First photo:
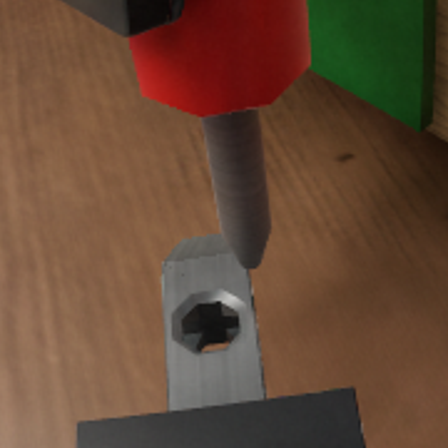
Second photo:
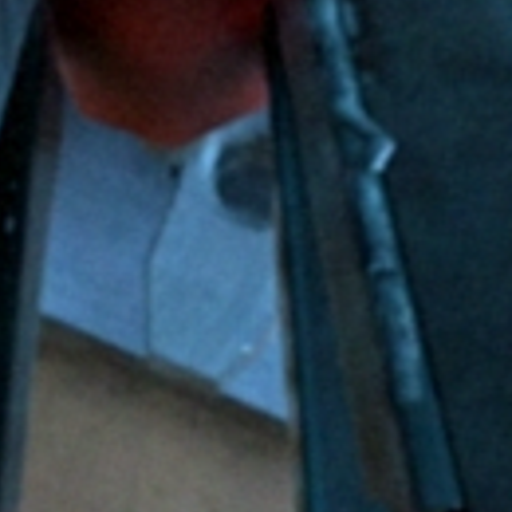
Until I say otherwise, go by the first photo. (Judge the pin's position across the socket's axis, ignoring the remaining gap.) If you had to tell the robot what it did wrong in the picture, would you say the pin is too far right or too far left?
I'd say it's too far right.
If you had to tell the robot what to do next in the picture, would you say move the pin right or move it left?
I'd say move it left.
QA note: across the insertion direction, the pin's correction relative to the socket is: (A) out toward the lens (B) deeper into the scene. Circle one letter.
A
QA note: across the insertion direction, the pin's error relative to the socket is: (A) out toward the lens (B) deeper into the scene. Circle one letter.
B
